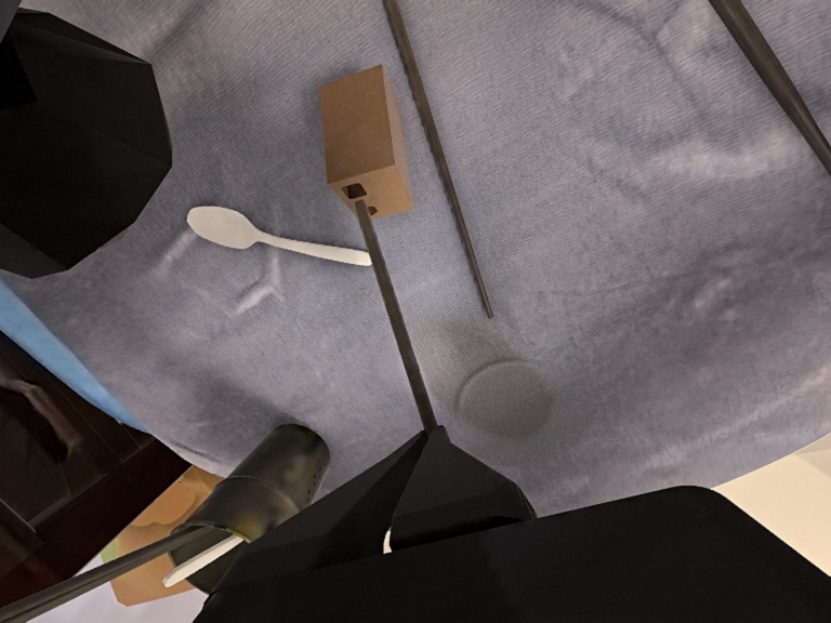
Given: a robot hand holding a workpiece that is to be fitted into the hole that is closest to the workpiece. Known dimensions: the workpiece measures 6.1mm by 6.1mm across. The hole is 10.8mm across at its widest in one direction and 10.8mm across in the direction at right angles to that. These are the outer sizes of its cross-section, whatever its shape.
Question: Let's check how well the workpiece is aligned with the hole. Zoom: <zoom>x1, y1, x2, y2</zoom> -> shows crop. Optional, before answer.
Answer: <zoom>310, 140, 440, 270</zoom>
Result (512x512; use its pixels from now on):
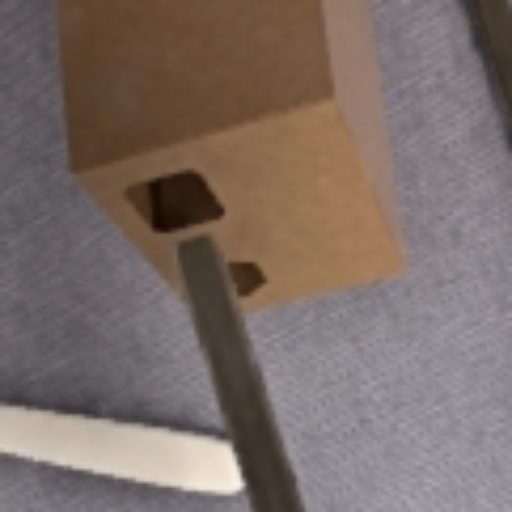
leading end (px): (195, 245)
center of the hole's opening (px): (175, 202)
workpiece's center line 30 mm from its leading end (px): (262, 455)
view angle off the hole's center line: 54 degrees
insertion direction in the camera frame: [-0.13, -0.98, 0.17]
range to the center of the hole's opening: 15.1 cm
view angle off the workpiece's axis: 55 degrees
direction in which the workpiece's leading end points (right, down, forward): [-0.31, -0.93, 0.17]
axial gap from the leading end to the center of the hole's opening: 9 mm
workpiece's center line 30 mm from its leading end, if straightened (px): (218, 466)
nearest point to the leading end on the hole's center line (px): (182, 264)
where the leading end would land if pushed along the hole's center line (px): (188, 182)
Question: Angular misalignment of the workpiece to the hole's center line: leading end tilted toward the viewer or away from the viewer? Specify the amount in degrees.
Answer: away, 2 degrees
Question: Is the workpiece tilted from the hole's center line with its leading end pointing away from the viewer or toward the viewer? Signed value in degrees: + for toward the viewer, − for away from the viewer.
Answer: -2
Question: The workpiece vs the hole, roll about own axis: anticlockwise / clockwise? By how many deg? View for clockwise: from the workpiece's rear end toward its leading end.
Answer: Hard to tell from this view: somewhere between 19 degrees clockwise and 15 degrees anticlockwise. I'd look again from closer, or from another side.
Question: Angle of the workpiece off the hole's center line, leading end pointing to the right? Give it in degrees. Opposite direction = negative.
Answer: -10
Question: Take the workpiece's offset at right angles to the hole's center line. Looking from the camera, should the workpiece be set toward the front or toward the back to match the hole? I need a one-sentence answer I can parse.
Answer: It should be set toward the back.
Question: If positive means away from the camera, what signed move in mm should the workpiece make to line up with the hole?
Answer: +4 mm
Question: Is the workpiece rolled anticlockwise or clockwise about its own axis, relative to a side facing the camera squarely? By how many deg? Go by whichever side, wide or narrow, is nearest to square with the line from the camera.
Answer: Hard to tell from this view: probably between 23 degrees clockwise and 11 degrees anticlockwise. A closer look or another angle would help.
